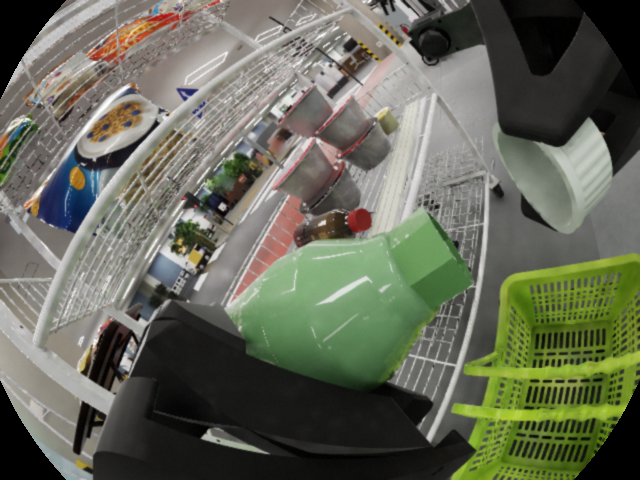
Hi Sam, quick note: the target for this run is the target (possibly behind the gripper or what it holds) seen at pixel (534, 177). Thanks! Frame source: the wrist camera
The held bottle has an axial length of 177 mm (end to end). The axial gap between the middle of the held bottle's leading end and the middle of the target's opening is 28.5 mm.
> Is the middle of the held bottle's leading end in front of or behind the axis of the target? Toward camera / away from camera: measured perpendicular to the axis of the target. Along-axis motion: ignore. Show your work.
Leading end at (451, 245), target at (534, 177)
Gap along the axis ≈ 28.5 mm
Pushed straight in, it lands at (527, 183)
Its miss has a component of 9.1 px away from the viewer
Scale that way ≈ 1.27 px/mm
Offset = 9.1 / 1.27 = 7.2 mm
So: Behind
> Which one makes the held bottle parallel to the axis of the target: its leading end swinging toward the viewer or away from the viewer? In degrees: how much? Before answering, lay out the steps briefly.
If it were straight, the held bottle would be seen about 93° from end-on
It's seen about 94° from end-on
Its tail end leans 94 - 93 = 1° away from the viewer, so its leading end points toward the viewer
So: 1° away
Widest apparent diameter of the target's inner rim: 117 px
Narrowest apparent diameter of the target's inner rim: 40 px
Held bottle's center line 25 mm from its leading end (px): (382, 291)
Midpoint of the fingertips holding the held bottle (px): (258, 336)
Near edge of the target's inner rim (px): (552, 160)
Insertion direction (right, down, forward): [0.68, -0.57, -0.46]
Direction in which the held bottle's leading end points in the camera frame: [0.66, -0.58, -0.48]
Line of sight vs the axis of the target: 68°
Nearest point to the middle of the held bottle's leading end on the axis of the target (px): (450, 246)
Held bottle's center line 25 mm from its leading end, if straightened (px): (381, 291)
